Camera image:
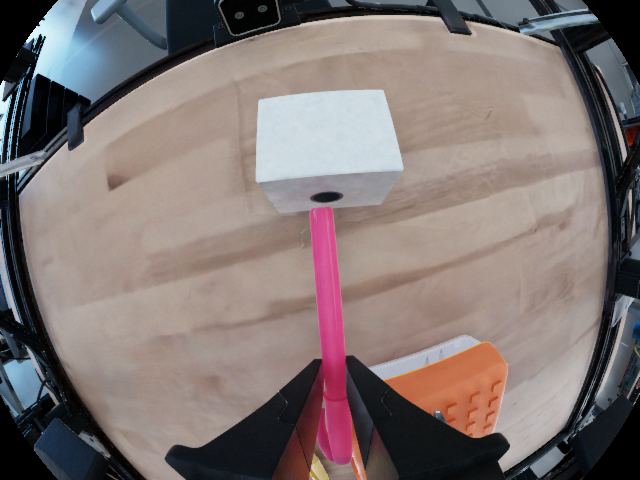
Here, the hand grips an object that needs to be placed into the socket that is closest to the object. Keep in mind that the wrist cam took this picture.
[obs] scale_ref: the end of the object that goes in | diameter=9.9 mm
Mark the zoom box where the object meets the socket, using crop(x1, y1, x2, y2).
crop(250, 170, 380, 300)
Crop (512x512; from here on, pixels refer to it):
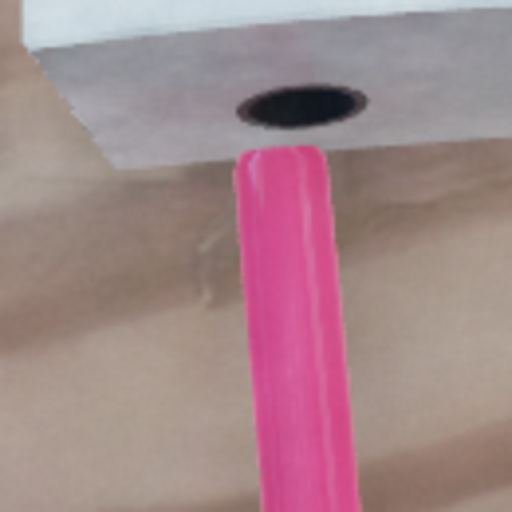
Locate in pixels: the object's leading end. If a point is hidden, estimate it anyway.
(279, 150)
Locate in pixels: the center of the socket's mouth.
(302, 108)
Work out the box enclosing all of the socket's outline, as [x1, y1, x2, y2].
[247, 88, 356, 125]
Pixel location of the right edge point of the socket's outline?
(356, 103)
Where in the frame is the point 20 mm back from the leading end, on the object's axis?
(296, 346)
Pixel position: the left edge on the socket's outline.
(247, 113)
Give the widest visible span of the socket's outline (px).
109 px
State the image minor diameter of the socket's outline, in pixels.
36 px
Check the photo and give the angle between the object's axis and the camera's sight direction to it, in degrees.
84 deg
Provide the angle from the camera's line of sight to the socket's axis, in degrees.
71 deg
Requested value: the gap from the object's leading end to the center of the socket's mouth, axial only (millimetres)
6.5 mm
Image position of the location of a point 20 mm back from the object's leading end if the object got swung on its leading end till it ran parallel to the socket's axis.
(295, 346)
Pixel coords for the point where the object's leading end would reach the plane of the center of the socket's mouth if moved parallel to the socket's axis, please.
(274, 91)
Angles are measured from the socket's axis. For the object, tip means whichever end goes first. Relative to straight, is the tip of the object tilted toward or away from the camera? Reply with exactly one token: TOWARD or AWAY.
TOWARD
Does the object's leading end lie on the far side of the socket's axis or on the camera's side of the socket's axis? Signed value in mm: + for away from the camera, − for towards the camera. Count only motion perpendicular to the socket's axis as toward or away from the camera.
-6.2
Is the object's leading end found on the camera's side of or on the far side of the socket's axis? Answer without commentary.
camera's side
